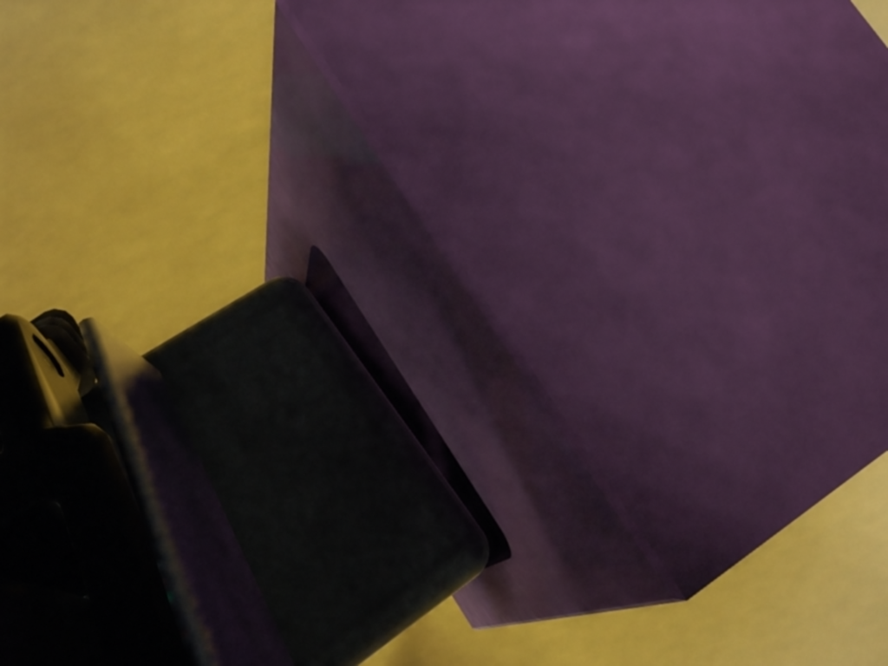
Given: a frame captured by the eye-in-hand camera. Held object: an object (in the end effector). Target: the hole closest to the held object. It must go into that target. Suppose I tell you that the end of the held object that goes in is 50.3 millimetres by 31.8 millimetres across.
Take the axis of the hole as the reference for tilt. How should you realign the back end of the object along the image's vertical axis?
Tilt it up

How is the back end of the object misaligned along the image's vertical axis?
Tilted down
